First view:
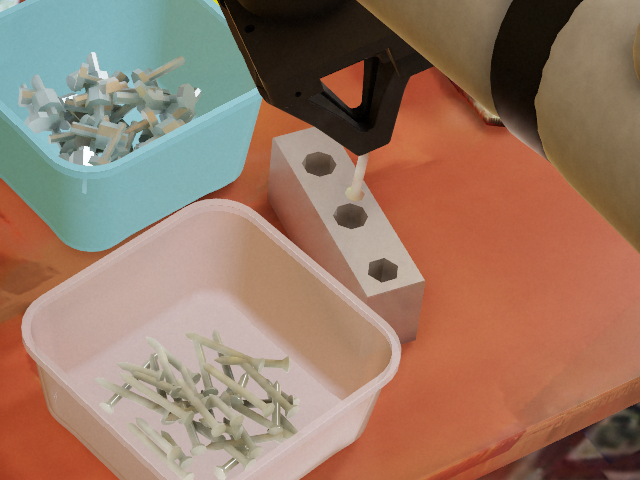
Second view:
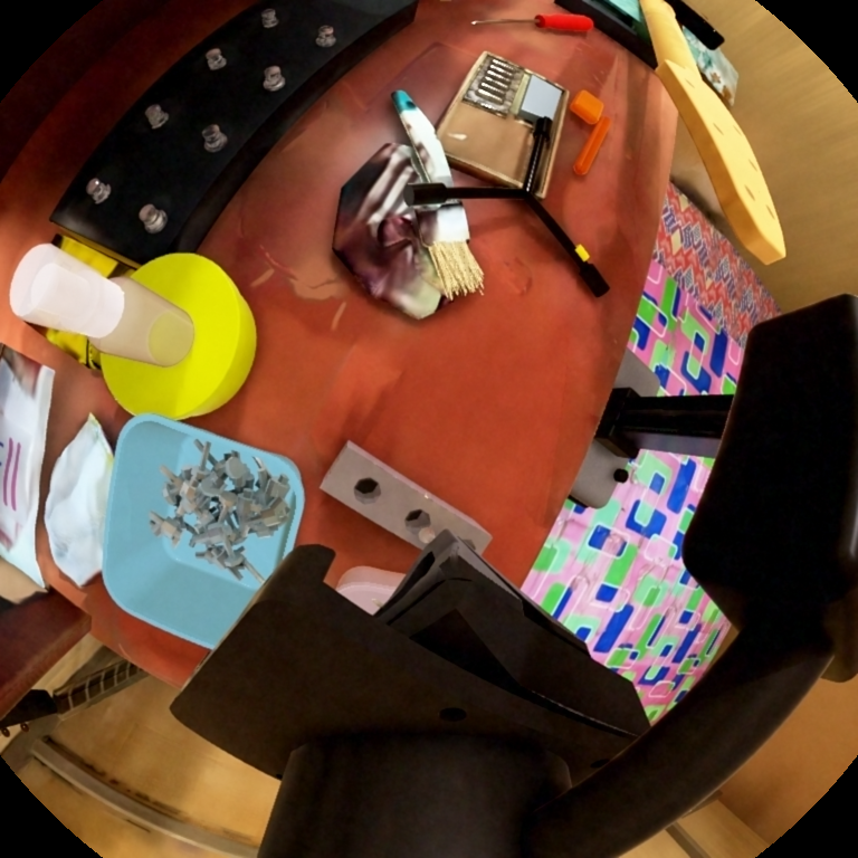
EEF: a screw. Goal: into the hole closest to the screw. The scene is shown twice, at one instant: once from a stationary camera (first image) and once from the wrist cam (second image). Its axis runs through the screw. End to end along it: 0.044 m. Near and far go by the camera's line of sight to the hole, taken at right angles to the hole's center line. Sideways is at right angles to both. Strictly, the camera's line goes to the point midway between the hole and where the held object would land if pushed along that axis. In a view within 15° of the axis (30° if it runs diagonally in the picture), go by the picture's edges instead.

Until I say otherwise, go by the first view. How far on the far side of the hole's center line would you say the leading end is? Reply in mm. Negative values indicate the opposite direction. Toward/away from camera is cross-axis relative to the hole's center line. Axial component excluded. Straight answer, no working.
-3
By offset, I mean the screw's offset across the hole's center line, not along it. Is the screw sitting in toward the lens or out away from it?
in
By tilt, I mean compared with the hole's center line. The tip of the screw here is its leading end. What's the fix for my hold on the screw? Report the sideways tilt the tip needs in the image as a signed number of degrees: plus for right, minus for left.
5°
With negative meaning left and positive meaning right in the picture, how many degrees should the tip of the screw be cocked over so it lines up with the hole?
5°
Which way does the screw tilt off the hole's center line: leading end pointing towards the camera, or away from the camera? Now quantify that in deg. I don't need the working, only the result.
6° towards
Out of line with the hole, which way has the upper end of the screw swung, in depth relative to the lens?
Away from the lens
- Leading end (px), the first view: (354, 196)
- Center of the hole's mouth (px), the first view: (350, 216)
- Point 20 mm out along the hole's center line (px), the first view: (354, 182)
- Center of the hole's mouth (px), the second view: (417, 522)
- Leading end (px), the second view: (426, 534)
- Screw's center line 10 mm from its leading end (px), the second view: (430, 538)
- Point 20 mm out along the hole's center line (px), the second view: (425, 534)
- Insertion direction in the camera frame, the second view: [-0.20, -0.05, 0.98]
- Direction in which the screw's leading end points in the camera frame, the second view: [-0.22, 0.08, 0.97]
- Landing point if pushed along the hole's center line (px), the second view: (420, 525)
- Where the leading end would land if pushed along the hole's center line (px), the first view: (350, 220)
